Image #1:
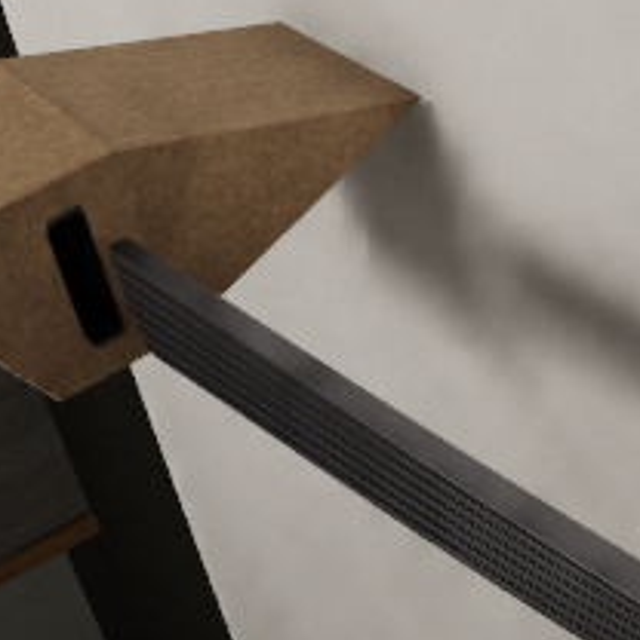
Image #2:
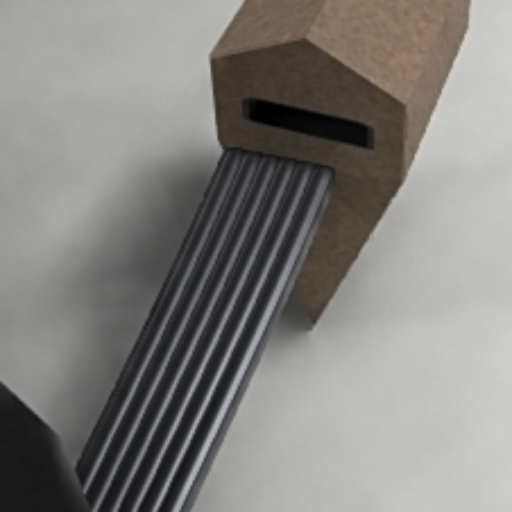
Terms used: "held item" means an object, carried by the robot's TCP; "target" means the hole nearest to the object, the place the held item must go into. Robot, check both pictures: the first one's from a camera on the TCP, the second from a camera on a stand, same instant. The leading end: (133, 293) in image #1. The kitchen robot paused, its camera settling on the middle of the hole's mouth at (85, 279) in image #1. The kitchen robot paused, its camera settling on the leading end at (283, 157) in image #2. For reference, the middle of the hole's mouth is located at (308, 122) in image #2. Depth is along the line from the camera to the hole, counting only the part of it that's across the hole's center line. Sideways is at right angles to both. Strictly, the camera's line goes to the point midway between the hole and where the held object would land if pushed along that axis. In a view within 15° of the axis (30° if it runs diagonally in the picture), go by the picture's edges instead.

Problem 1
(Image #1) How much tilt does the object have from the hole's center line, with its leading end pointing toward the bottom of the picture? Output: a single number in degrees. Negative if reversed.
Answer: 4.2
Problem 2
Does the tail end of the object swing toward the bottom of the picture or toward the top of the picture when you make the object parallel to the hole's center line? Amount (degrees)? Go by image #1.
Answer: Down, 4.2°
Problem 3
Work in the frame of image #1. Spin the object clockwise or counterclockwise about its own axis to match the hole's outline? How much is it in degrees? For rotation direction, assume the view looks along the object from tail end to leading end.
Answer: Clockwise, 1.7°
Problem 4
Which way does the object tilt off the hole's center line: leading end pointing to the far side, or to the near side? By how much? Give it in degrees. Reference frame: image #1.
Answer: Near side, 0.6°
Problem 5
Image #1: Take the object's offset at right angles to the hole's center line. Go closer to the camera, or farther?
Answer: Closer.
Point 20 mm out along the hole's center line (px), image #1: (168, 354)
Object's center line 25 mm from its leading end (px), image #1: (258, 378)
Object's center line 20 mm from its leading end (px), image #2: (225, 281)
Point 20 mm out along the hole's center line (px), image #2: (249, 235)
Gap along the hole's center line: 3.9 mm
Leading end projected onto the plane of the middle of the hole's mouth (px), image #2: (293, 137)
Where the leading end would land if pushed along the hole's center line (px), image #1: (117, 280)
